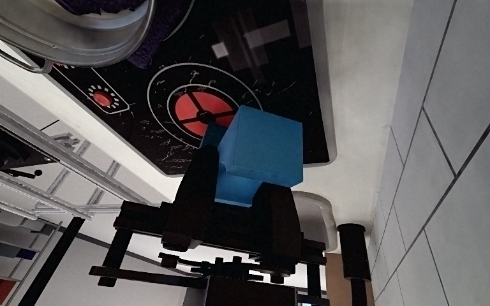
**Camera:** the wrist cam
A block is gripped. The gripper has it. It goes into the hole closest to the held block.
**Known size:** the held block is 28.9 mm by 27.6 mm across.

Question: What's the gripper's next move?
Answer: Tilt the block's rear end 9° up in the image, pivoting on its leading end. Turn it 5° clockwise, as seen from its rear end. Then guide it straight in.
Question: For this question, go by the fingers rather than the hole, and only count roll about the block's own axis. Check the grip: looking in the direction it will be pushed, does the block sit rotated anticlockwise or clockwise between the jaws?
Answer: It sits rotated anticlockwise between the jaws.
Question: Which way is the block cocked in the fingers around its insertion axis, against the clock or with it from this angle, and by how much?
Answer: Against the clock, 3°
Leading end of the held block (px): [229, 182]
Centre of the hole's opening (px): [227, 184]
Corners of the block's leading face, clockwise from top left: [211, 158], [252, 167], [248, 207], [203, 199]
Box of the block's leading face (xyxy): [203, 158, 252, 207]
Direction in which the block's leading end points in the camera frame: [-0.33, 0.38, 0.86]
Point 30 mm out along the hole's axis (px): [243, 163]
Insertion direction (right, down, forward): [-0.36, 0.51, 0.78]
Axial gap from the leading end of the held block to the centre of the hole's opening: 7 mm
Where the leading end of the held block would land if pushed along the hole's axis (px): [226, 186]
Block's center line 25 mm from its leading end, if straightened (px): [243, 164]
